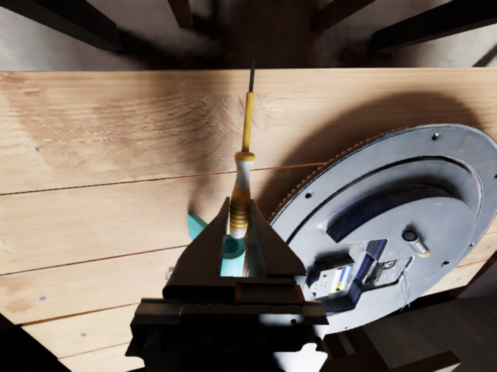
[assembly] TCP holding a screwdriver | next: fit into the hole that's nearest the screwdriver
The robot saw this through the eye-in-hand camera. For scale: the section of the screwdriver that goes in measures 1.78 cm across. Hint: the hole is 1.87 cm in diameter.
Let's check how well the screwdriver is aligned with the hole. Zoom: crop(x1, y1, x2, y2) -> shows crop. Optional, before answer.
crop(170, 170, 270, 270)
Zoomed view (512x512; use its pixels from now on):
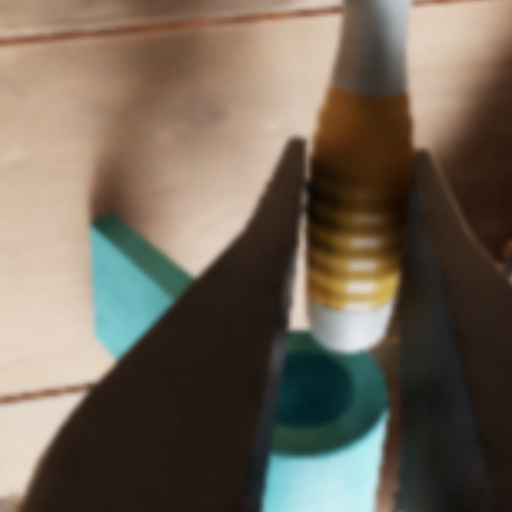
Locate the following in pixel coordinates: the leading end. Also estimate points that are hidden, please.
[345, 336]
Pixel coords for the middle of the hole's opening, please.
[303, 387]
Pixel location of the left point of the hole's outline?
[250, 383]
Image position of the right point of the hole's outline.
[355, 391]
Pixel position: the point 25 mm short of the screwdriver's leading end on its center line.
[357, 210]
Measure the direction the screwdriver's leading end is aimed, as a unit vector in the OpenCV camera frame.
[-0.10, 0.95, 0.29]
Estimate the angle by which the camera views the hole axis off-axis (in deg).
45°
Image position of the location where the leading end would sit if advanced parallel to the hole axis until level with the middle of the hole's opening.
[341, 374]
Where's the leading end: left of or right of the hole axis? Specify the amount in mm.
right, 7 mm
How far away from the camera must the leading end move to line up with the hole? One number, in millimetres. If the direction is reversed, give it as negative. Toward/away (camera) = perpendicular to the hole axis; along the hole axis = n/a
-4
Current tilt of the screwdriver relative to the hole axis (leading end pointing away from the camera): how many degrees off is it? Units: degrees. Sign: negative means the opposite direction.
-9
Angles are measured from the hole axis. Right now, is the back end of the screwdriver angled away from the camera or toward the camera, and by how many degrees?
Away from the camera, 9 degrees
